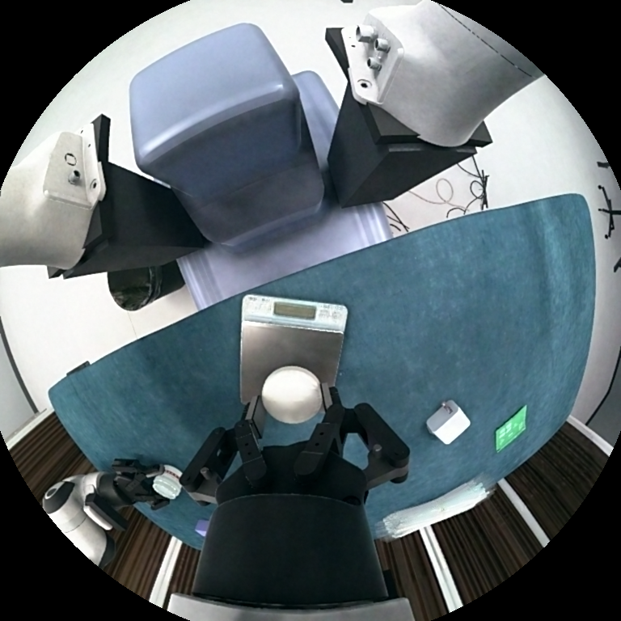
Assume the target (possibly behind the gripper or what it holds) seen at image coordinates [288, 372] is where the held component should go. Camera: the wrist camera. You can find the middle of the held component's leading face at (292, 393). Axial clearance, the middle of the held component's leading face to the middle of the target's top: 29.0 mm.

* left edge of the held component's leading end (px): (263, 390)
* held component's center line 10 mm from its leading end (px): (291, 398)
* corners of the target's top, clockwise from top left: (241, 320), (344, 332), (328, 413), (240, 404)
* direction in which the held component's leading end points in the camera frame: [-0.01, -0.08, 1.00]
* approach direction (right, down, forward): [-0.03, -0.23, 0.97]
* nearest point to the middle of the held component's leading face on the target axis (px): (286, 387)
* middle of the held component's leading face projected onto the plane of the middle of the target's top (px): (293, 378)
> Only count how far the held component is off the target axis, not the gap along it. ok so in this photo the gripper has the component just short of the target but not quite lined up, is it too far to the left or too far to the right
too far to the right
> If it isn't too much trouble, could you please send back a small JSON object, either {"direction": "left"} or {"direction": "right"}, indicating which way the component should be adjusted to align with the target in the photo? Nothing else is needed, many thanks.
{"direction": "left"}
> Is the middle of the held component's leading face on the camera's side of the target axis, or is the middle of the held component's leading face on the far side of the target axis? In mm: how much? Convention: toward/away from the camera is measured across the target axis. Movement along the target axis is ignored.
far side, 6.6 mm
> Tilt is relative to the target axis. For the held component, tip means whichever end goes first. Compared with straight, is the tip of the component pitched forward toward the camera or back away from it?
The tip is pitched back away from the camera.
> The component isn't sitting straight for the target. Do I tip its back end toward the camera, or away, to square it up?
Away
